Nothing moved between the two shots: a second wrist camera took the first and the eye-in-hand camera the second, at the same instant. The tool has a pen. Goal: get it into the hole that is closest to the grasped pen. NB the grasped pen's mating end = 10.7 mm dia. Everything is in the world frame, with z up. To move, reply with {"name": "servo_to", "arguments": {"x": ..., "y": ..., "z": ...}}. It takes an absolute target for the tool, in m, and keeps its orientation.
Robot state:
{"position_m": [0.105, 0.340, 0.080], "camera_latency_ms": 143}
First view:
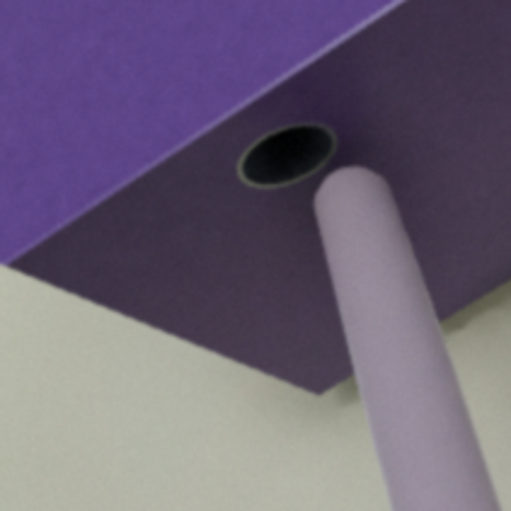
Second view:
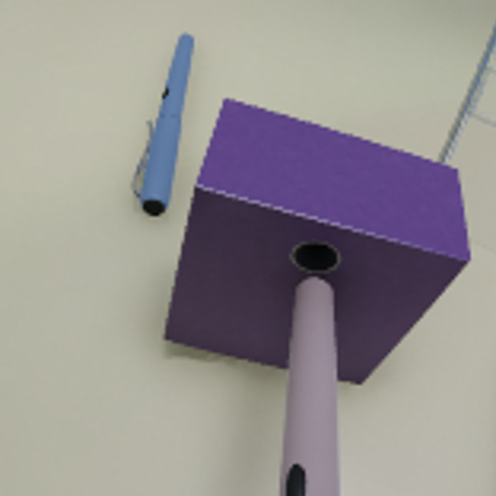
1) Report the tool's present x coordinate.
0.105 m
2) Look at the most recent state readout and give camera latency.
143 ms
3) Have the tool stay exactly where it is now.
{"name": "servo_to", "arguments": {"x": 0.105, "y": 0.340, "z": 0.080}}
